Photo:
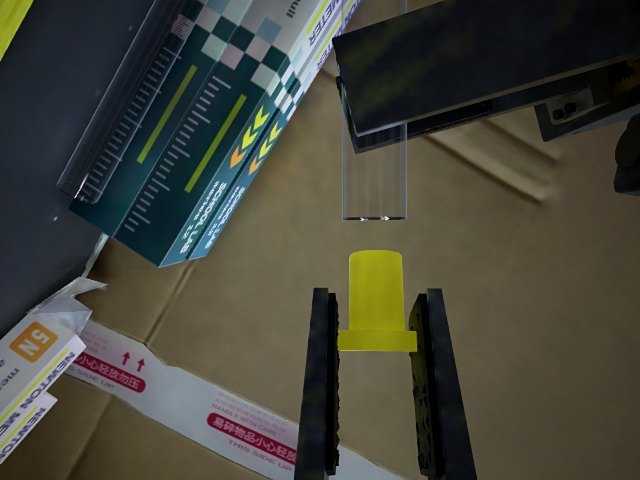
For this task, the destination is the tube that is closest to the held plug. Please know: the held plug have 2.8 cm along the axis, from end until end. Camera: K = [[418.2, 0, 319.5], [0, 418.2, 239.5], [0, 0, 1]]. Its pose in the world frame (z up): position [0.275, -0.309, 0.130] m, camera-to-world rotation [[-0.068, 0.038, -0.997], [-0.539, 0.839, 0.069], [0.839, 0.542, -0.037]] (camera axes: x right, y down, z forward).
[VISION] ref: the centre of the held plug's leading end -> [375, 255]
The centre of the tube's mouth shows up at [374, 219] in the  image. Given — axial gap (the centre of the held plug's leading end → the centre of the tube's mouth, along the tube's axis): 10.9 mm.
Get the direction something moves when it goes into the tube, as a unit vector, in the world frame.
[0.00, -0.84, -0.55]
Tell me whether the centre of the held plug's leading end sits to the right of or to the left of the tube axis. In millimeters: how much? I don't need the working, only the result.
0.3 mm right
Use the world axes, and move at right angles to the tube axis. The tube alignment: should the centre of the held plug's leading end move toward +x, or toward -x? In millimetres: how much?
Unclear from this view: probably between 11.0 mm -x and 9.0 mm +x. I'd look again from closer, or from another side.
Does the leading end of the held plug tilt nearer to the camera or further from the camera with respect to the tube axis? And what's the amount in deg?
17 degrees further
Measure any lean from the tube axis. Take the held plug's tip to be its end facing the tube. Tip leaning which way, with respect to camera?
Away from the camera.
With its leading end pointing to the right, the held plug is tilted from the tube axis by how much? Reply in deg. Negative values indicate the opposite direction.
-1
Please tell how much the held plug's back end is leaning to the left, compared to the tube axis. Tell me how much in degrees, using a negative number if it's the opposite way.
-1
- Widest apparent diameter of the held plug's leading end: 52 px
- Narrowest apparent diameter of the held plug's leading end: 12 px
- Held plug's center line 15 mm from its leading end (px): [376, 304]
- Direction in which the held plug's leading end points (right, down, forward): [0.01, -0.97, 0.26]
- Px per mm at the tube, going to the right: 3.4
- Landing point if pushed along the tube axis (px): [375, 220]
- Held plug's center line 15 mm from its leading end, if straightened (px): [375, 303]
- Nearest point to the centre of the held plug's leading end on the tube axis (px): [374, 256]
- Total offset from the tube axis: 5.3 mm
